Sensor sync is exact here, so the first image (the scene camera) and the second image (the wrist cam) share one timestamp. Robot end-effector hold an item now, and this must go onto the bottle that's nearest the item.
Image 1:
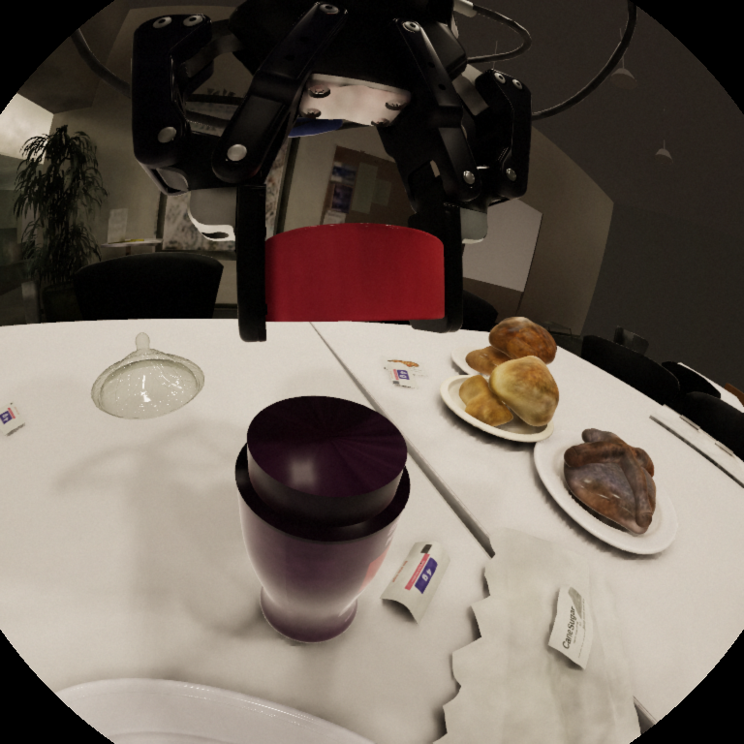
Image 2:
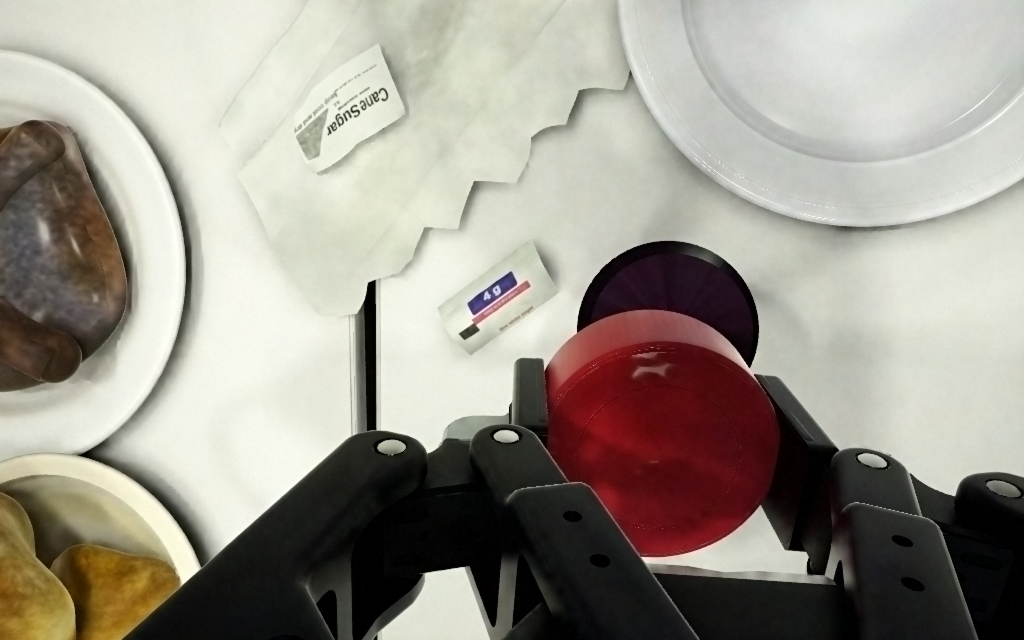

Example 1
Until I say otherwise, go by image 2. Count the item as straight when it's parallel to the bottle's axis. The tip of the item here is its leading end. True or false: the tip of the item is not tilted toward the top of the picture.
False
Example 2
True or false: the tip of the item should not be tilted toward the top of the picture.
True
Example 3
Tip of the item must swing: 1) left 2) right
2
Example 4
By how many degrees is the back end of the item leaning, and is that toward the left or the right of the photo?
5°, toward the right.
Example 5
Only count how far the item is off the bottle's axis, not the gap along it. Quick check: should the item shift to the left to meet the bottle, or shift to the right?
It should shift to the right.
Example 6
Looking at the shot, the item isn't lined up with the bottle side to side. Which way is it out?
Left
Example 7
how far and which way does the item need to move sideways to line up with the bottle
8.1 mm right
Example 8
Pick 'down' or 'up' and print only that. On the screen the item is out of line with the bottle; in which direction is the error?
down
